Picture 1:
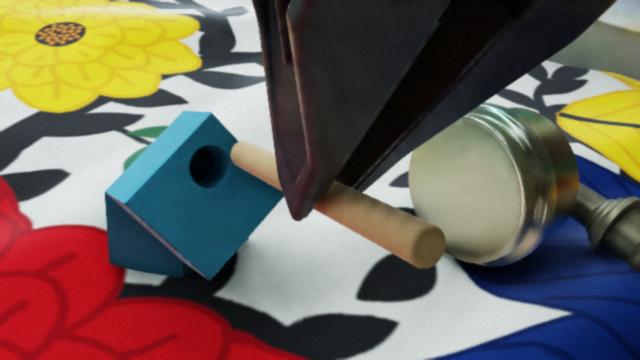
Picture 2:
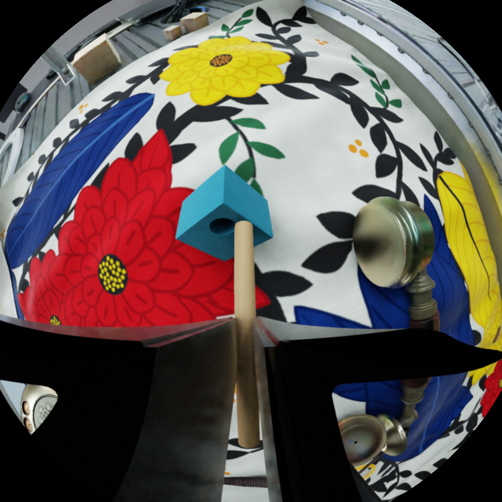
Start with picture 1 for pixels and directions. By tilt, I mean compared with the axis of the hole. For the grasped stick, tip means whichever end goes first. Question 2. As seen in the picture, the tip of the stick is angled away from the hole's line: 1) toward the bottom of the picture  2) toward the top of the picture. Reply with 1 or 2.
2
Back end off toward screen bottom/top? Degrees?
Toward screen bottom, 6°
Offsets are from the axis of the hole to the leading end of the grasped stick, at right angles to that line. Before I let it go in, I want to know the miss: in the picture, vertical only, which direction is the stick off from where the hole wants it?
Up
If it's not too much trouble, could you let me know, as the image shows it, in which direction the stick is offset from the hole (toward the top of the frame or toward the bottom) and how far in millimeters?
Toward the top of the frame, 5.7 mm
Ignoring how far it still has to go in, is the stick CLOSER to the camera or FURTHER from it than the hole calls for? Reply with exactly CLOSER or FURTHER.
FURTHER
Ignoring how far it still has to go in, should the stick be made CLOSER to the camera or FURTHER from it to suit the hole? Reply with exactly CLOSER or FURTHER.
CLOSER
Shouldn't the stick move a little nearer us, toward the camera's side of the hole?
Yes
